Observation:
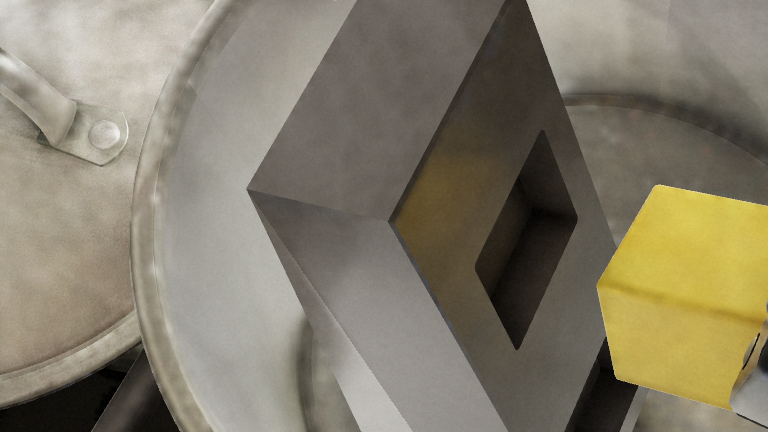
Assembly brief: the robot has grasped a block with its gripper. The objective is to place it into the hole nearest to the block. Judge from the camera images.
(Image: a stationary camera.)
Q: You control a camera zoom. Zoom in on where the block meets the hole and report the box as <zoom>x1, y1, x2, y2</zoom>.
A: <zoom>368, 32, 768, 432</zoom>
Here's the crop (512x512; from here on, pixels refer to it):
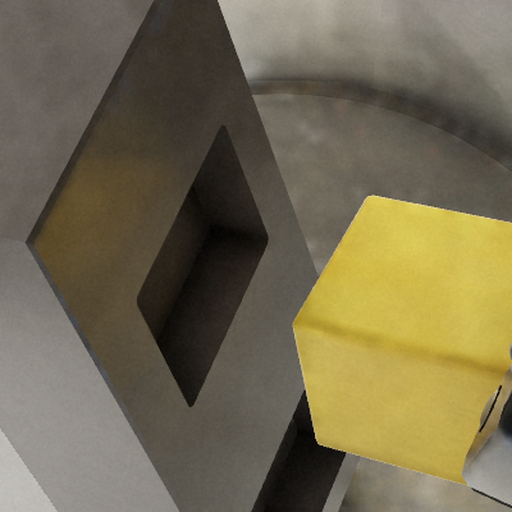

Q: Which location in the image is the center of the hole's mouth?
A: (206, 268)

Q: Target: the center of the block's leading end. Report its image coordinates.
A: (340, 319)

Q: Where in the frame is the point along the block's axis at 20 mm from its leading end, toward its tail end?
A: (469, 349)

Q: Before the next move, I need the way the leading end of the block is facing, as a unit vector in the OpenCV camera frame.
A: [-0.83, -0.19, 0.52]

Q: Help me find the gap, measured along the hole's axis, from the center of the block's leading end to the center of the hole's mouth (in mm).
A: 19.8 mm

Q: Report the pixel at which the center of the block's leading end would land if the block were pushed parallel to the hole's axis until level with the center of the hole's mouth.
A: (220, 291)

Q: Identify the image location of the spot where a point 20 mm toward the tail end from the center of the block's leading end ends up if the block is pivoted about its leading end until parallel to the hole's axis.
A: (470, 349)

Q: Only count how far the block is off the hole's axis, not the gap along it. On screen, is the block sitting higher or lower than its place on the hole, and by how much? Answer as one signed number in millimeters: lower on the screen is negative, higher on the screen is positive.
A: -2.9 mm

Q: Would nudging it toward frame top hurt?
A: No

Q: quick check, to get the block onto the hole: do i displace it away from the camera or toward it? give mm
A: toward the camera, 7.0 mm

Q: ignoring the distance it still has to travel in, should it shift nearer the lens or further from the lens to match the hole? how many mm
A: nearer the lens, 7.0 mm

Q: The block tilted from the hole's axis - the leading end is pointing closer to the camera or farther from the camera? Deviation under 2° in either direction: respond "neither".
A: neither

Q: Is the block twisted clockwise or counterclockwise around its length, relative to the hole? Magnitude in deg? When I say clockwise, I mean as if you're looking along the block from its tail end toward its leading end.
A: clockwise, 11°

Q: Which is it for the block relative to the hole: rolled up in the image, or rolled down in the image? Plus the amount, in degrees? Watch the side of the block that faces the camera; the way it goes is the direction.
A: up, 11°
